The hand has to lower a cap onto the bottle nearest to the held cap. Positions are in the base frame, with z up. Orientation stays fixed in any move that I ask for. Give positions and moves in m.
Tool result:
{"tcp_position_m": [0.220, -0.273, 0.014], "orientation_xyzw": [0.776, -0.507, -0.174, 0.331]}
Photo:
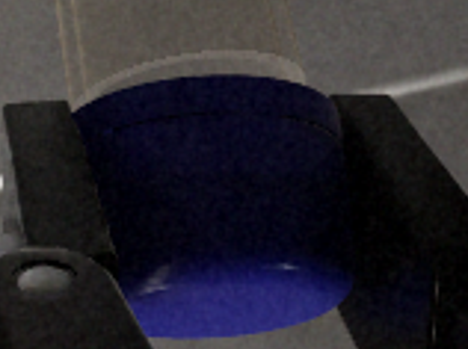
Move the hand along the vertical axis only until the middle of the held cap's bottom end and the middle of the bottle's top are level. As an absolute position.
[0.220, -0.273, 0.012]

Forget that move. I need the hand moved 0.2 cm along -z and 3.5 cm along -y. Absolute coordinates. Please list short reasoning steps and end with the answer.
Now at [0.220, -0.273, 0.014]
Move by [0.000, -0.035, -0.002]
x: 0.220 + 0.000 = 0.220
y: -0.273 - 0.035 = -0.308
z: 0.014 - 0.002 = 0.012
So: [0.220, -0.308, 0.012]
